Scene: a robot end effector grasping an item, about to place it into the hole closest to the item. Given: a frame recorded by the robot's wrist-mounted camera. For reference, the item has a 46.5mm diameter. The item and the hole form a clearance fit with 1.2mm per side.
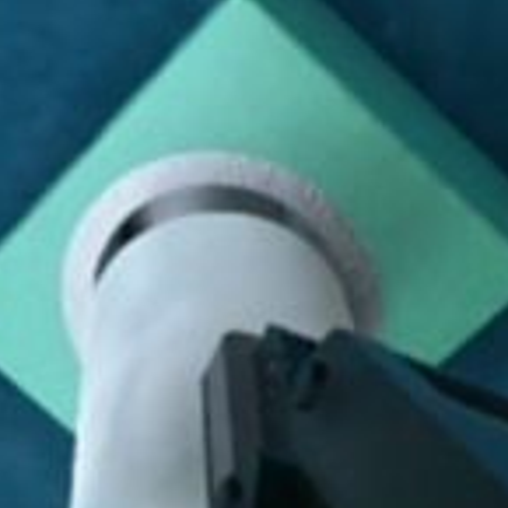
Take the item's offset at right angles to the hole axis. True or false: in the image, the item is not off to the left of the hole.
True

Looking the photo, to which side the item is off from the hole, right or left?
Right

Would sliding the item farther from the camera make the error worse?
No

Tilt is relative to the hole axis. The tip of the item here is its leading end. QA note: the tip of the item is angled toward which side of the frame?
Left

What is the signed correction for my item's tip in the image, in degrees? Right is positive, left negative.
12°
